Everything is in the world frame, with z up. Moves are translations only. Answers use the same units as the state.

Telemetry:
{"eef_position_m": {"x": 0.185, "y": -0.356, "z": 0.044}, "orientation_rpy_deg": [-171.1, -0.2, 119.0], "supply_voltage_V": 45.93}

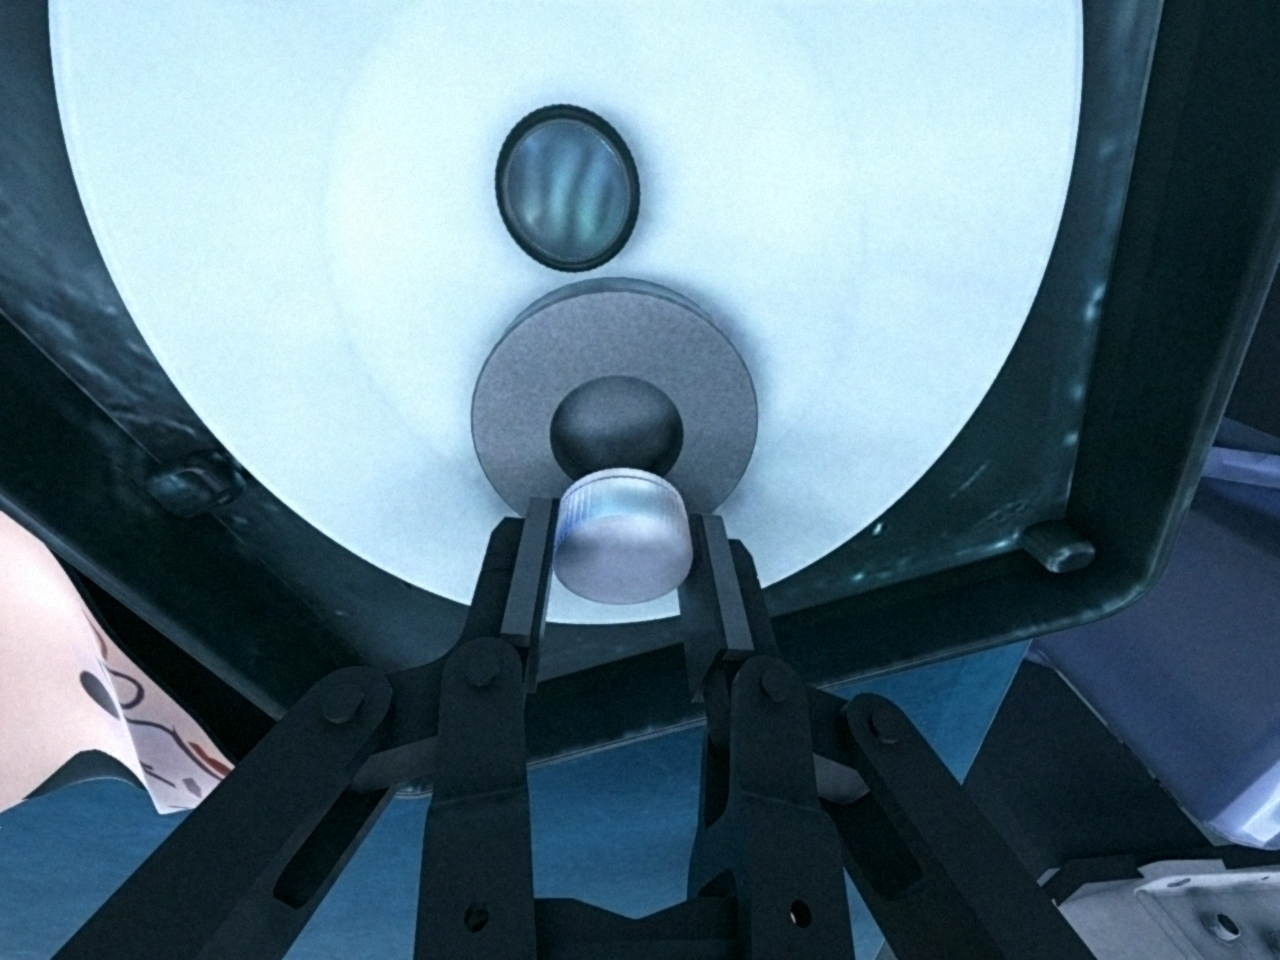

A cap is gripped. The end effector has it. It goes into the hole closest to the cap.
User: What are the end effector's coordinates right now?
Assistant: {"x": 0.185, "y": -0.356, "z": 0.044}

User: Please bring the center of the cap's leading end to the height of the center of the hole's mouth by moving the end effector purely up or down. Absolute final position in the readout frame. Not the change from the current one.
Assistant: {"x": 0.185, "y": -0.356, "z": 0.029}

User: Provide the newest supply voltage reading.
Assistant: 45.93 V
